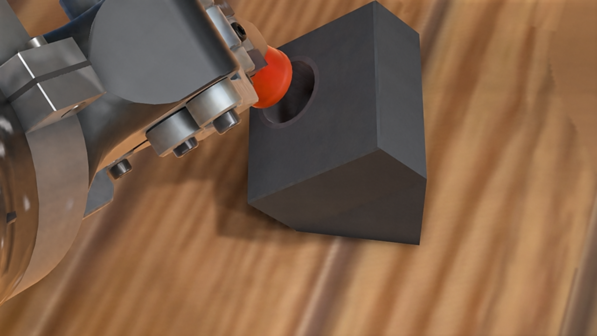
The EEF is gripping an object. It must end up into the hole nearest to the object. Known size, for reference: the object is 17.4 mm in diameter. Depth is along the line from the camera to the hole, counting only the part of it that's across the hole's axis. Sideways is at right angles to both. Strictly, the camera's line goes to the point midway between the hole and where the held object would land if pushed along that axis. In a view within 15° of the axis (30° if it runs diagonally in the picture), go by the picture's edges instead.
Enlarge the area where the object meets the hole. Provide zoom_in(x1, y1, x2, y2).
zoom_in(230, 20, 350, 140)
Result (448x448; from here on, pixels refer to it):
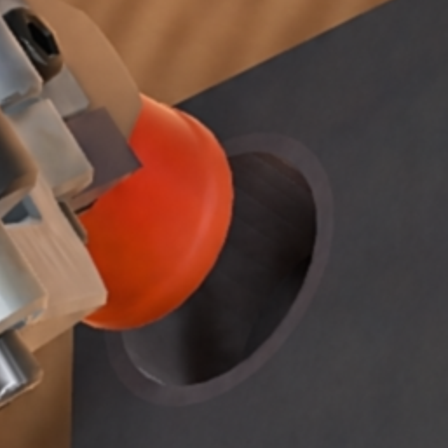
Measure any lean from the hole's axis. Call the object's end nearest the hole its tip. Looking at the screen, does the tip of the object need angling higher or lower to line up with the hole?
Lower
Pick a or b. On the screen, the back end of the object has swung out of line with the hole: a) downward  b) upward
a
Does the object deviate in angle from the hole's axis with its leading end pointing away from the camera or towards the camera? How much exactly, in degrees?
9 degrees away
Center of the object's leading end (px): (140, 221)
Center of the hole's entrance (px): (217, 268)
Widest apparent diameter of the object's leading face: 230 px
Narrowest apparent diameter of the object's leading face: 170 px
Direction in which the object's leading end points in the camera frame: [0.57, 0.28, 0.77]
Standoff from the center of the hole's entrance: 9 mm
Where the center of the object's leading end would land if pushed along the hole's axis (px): (214, 269)
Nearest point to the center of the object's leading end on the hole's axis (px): (143, 220)
